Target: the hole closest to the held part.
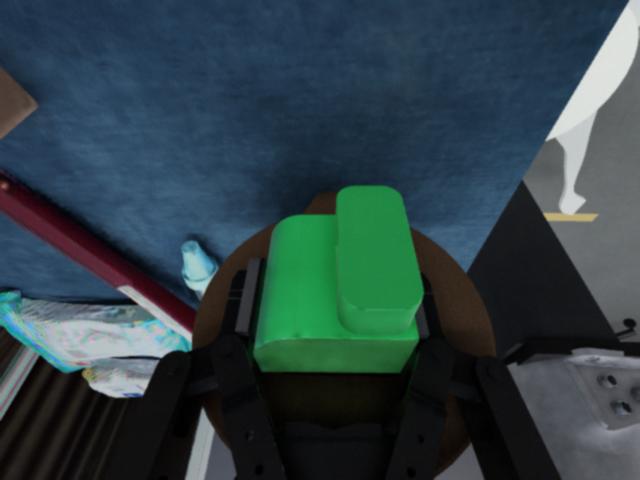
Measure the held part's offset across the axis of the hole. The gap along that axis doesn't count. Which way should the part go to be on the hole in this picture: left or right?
right

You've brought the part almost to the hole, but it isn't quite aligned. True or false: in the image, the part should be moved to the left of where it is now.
False
